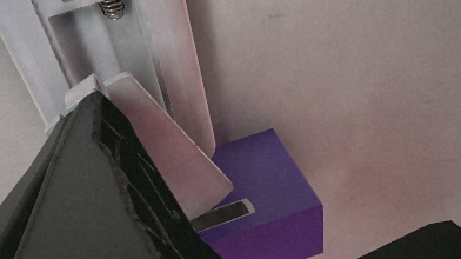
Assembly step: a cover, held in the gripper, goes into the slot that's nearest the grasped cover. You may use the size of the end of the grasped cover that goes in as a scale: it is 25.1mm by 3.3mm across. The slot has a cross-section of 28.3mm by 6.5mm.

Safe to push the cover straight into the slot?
Not yet. Tilt the cover's back end 20 degrees right and 8 degrees to the far side, pivoting on its leading end. Then slide it straight in.
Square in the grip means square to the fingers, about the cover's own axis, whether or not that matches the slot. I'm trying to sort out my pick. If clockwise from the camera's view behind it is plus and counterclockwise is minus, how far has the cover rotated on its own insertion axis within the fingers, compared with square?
-3°
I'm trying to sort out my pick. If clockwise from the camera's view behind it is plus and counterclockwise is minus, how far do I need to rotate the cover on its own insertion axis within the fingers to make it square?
3°
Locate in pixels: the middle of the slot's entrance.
[206, 220]
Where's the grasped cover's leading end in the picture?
[204, 209]
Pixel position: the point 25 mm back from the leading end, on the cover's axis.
[164, 173]
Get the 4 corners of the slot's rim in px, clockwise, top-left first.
[163, 227], [243, 200], [250, 213], [167, 241]
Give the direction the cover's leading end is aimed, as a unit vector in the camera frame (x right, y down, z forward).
[0.48, 0.48, 0.73]
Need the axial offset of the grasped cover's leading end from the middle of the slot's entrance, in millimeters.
5.1
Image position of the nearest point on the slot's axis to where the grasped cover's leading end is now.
[203, 210]
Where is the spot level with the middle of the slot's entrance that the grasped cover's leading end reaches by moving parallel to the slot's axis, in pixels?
[207, 219]
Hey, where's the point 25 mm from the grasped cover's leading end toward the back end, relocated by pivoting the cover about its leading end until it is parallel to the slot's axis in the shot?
[190, 154]
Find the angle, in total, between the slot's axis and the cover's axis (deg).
22
